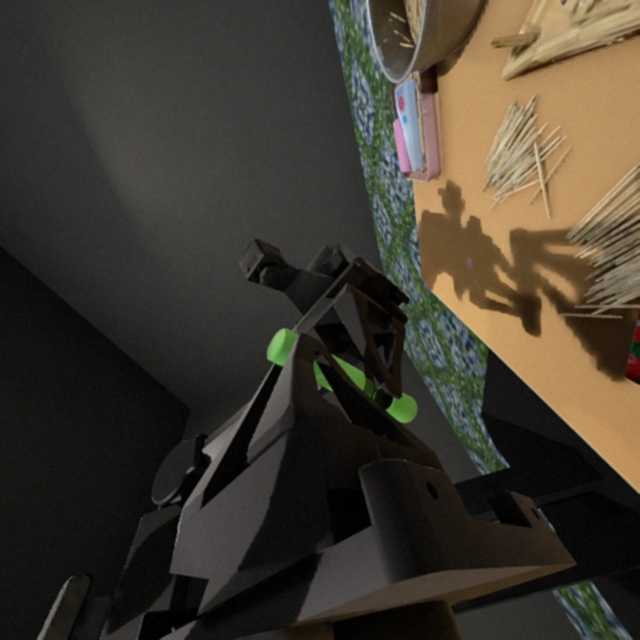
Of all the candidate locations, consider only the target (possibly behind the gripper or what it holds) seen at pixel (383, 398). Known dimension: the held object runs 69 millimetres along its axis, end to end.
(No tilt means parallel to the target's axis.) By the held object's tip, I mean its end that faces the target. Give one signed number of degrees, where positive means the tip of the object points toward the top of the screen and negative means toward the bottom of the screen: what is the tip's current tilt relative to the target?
-2

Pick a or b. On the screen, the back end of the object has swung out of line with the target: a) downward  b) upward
b

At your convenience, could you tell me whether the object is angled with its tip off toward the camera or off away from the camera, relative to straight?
Toward
